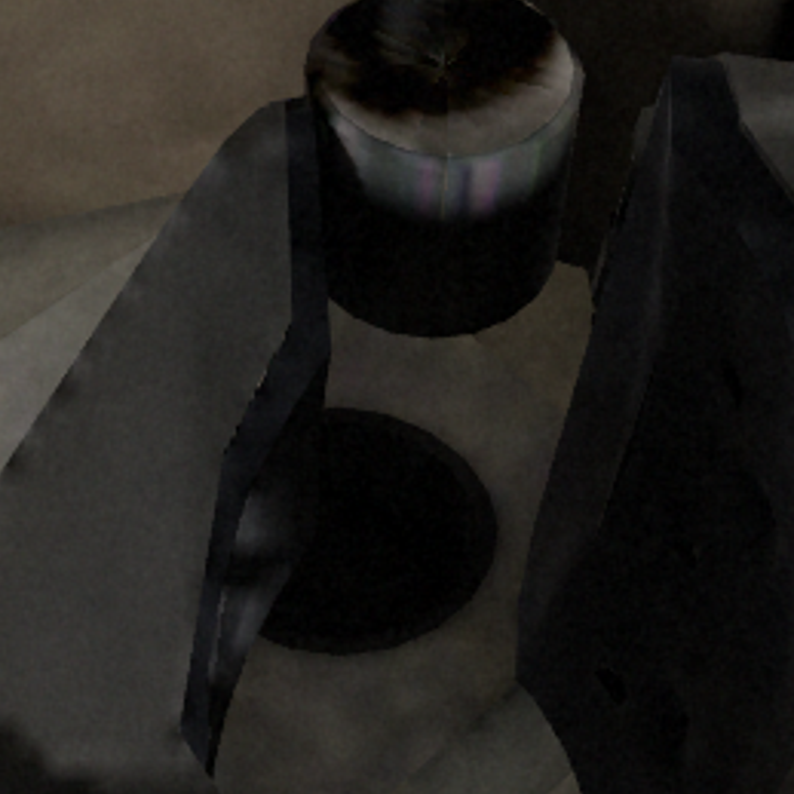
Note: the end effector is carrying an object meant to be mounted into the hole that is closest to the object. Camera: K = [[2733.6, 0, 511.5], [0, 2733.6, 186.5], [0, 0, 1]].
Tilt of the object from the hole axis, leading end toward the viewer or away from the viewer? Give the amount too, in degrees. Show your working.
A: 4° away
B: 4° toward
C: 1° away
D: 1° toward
If it were straight, the object would be seen about 40° from end-on
It's seen about 36° from end-on
Its back end leans 40 - 36 = 4° toward the viewer, so its leading end points away from the viewer
Answer: A
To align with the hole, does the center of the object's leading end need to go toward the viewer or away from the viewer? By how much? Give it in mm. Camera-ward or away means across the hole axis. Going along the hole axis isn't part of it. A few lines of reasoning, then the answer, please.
Leading end at (428, 244), hole at (337, 525)
Gap along the axis ≈ 33.8 mm
Pushed straight in, it lands at (392, 571)
Its miss has a component of 40.8 px toward the viewer
Scale that way ≈ 12.7 px/mm
Offset = 40.8 / 12.7 = 3.2 mm
Answer: away, 3.2 mm
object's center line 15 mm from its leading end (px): (448, 76)
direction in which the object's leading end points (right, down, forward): [-0.09, 0.60, 0.79]
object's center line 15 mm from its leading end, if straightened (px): (448, 63)
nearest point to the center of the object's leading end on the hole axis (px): (364, 195)
